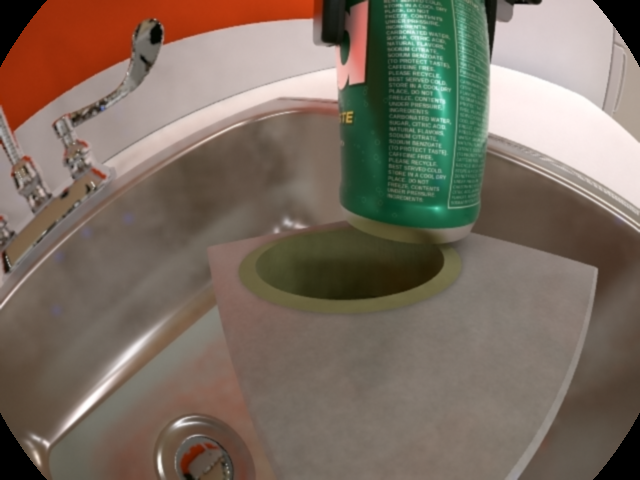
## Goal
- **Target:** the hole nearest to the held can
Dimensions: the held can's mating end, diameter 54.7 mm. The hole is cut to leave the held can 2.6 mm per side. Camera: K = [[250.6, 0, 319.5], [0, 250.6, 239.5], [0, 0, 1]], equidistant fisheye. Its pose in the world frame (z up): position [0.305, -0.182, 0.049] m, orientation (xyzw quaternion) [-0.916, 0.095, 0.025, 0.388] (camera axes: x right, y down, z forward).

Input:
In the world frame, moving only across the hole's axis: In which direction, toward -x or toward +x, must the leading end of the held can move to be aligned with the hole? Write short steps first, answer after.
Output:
Move to the right ≈ -20.8 mm, along [0.94, -0.32, 0.06]
Move away from the viewer ≈ -22.5 mm, along [0.31, 0.83, -0.47]
x: -20.8 × 0.94 + -22.5 × 0.31 = -26.5 mm
Answer: -x

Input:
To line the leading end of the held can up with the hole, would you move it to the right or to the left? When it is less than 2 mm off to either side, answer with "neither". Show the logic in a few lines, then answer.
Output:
Leading end at (407, 216), hole at (349, 252)
Gap along the axis ≈ 7.2 mm
Pushed straight in, it lands at (407, 233)
Its miss has a component of 57.6 px to the right
Scale that way ≈ 2.76 px/mm
Offset = 57.6 / 2.76 = 20.9 mm
Answer: Left

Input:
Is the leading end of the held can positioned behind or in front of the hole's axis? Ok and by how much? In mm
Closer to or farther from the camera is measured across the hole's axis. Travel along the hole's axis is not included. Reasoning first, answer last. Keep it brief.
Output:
Leading end at (407, 216), hole at (349, 252)
Gap along the axis ≈ 7.2 mm
Pushed straight in, it lands at (407, 233)
Its miss has a component of 18.6 px away from the viewer
Scale that way ≈ 0.83 px/mm
Offset = 18.6 / 0.83 = 22.4 mm
Answer: 22.4 mm behind

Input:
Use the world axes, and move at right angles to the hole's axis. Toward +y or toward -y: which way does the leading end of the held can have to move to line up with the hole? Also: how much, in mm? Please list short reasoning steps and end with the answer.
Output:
Move to the right ≈ -20.8 mm, along [0.94, -0.32, 0.06]
Move away from the viewer ≈ -22.5 mm, along [0.31, 0.83, -0.47]
y: -20.8 × -0.32 + -22.5 × 0.83 = -12.0 mm
Answer: 12.0 mm -y

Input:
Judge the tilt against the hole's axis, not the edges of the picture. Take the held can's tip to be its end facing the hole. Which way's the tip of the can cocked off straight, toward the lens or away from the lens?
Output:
Away

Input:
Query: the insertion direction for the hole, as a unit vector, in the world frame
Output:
[-0.11, -0.46, -0.88]

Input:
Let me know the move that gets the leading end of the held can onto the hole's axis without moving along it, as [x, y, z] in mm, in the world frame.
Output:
[-26.7, -11.8, 9.5]

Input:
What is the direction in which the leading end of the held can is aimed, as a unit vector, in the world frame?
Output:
[-0.14, -0.31, -0.94]

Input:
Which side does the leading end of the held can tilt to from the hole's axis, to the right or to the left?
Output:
Left

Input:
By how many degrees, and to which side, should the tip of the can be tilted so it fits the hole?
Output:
5° to the right
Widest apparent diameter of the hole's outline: 188 px
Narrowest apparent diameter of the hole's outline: 70 px
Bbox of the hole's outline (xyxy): [255, 229, 443, 299]
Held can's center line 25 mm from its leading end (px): (412, 152)
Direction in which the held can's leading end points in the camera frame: [0.02, 0.90, 0.43]
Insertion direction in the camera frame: [0.07, 0.96, 0.28]
